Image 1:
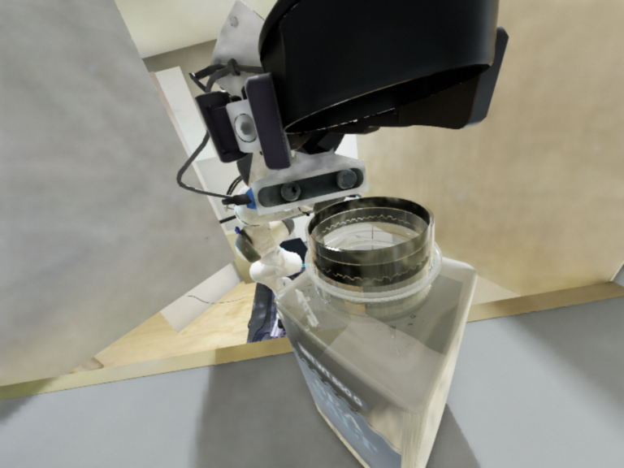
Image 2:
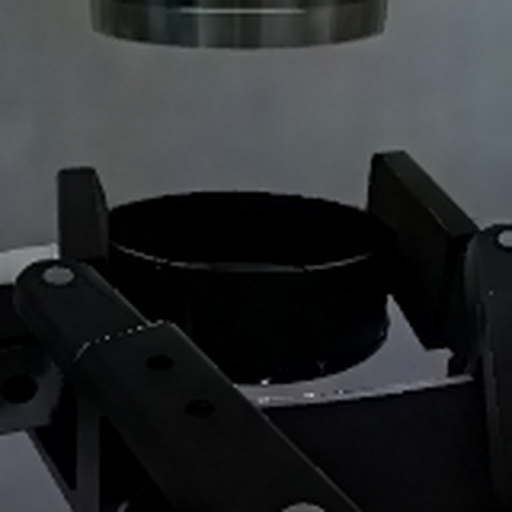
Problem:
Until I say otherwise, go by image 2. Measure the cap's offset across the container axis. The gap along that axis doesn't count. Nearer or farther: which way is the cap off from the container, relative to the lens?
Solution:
Farther
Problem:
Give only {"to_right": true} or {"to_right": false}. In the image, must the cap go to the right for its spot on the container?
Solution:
{"to_right": false}
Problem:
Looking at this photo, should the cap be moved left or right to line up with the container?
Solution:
It should be moved left.
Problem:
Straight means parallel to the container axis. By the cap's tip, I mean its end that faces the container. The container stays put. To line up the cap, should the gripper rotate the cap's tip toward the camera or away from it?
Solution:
Rotate the tip 5.6° toward the camera.
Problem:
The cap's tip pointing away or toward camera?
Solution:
away
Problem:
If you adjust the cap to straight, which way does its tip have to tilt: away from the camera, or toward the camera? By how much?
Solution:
Toward the camera, 5.6 degrees
